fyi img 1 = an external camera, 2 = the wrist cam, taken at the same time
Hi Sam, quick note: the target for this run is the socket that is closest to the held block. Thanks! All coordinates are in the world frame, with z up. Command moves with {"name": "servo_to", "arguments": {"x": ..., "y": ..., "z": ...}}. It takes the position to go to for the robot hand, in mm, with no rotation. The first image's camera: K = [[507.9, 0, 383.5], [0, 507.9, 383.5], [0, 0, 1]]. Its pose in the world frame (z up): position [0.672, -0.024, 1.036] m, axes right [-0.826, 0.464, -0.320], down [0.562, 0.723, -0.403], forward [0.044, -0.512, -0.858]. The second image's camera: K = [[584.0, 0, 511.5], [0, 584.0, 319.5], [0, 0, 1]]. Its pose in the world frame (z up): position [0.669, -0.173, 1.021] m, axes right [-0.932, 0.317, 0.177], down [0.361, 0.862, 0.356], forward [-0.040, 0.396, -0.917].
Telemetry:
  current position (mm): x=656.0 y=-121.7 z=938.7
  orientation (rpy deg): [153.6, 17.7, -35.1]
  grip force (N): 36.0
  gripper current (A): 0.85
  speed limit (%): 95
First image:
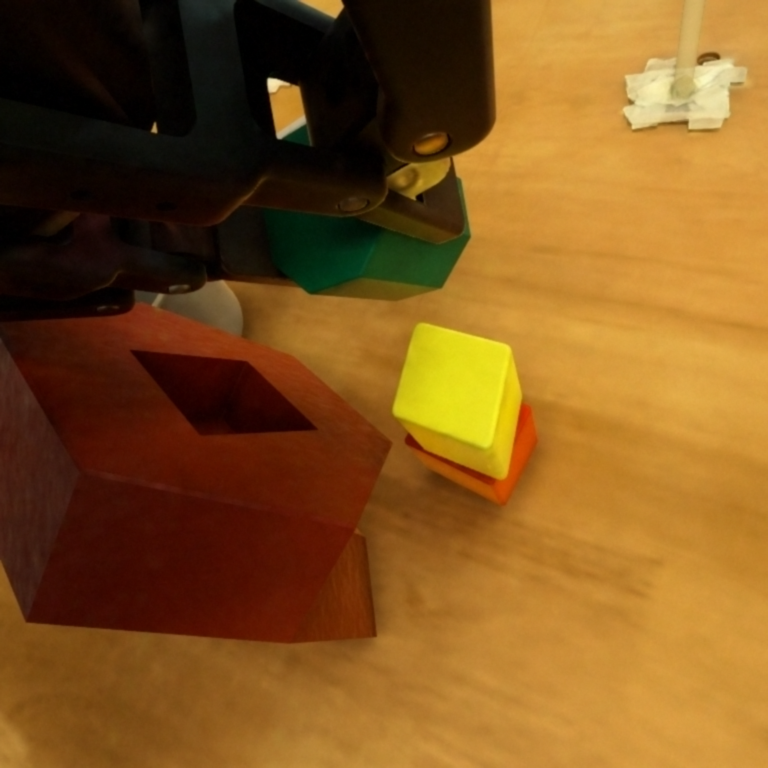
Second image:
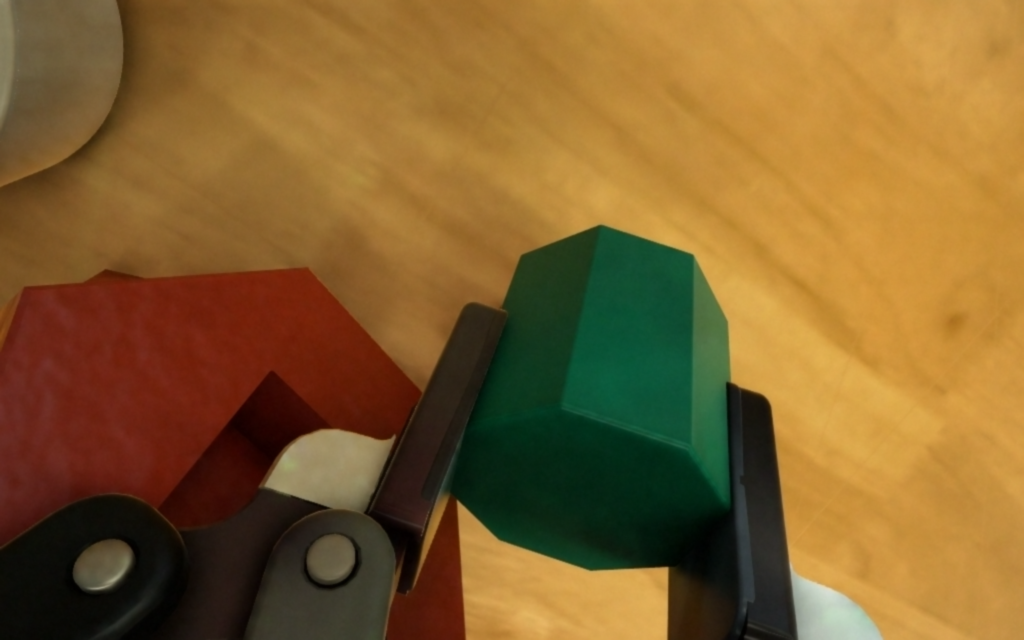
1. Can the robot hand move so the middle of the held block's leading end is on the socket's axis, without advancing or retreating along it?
{"name": "servo_to", "arguments": {"x": 663.7, "y": -126.4, "z": 951.3}}
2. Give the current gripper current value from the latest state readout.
0.85 A
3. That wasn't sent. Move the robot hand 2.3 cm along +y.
{"name": "servo_to", "arguments": {"x": 656.0, "y": -98.7, "z": 938.7}}
